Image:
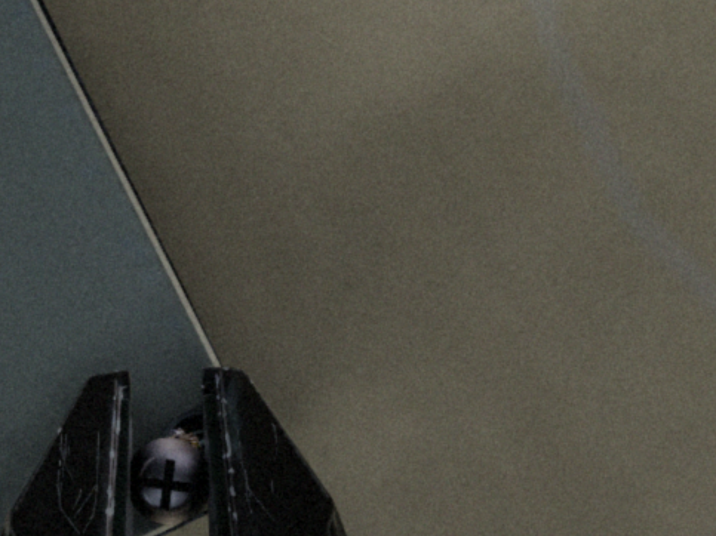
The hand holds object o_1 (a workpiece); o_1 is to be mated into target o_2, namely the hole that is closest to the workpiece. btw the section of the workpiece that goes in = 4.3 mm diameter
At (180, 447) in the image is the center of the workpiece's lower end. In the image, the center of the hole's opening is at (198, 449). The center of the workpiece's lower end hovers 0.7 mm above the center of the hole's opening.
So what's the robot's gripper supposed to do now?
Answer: Swing the workpiece's rear end 8° toward the top of the picture, pivoting on its leading end. Shift the workpiece 1.8 mm to the right. Then guide it straight in.
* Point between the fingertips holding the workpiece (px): (165, 380)
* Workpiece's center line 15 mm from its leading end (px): (173, 469)
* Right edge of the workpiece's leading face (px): (201, 447)
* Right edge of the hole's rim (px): (238, 449)
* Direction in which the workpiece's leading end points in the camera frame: [0.06, -0.04, 1.00]
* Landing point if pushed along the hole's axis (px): (181, 448)
